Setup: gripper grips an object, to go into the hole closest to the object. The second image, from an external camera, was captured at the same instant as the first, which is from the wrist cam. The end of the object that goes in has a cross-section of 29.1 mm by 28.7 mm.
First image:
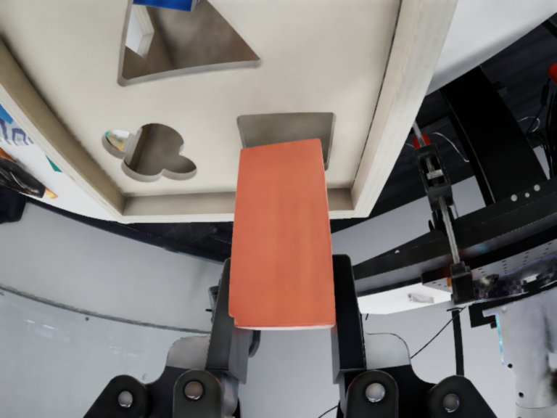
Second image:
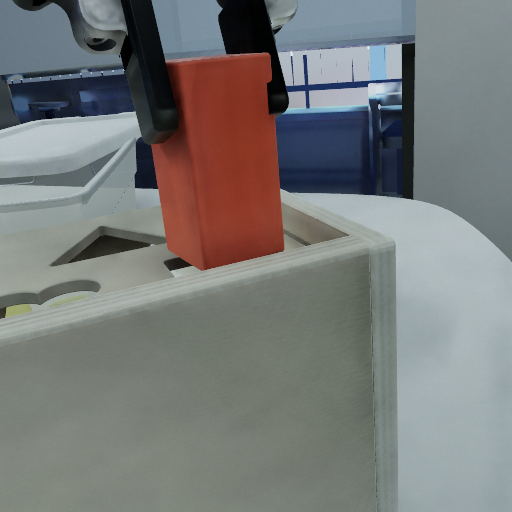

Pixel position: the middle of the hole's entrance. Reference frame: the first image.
(287, 146)

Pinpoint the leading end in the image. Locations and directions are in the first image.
(286, 165)

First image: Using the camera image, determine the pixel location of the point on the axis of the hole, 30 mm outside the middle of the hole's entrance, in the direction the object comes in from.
(288, 215)

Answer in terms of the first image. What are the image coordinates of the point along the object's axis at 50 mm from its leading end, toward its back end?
(289, 296)

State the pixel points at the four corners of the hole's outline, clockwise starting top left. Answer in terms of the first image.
(235, 115), (336, 112), (327, 171), (249, 173)

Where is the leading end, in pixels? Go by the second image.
(224, 251)

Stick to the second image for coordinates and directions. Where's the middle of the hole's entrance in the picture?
(224, 265)

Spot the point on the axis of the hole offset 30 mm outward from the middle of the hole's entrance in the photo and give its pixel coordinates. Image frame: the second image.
(213, 178)

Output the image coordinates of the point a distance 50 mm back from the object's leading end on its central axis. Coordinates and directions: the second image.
(207, 93)

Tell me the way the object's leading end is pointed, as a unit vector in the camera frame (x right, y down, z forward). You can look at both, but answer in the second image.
[0.08, 0.93, 0.36]

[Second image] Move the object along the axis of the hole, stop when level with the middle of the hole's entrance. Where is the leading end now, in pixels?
(227, 269)

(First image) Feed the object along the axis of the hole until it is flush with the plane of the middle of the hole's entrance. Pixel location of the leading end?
(286, 152)

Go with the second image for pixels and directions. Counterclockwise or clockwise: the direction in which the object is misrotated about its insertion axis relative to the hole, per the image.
counterclockwise

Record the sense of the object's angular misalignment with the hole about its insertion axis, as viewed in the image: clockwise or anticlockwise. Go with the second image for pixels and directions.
anticlockwise

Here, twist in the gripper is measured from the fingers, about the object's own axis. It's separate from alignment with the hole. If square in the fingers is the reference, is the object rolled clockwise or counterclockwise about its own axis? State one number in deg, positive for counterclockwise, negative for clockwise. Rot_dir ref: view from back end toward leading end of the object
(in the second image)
7

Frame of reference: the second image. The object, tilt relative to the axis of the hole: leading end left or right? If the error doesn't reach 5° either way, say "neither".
neither

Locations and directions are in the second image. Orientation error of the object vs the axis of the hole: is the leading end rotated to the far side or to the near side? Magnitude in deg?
0°

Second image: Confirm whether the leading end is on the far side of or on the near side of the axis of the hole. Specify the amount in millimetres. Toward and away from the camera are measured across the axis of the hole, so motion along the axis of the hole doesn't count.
near side, 4.1 mm

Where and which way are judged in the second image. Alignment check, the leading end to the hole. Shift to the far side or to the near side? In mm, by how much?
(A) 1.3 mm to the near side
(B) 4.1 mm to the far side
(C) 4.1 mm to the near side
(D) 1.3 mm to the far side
B

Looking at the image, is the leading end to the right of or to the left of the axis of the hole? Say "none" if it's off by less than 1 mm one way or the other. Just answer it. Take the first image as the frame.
none
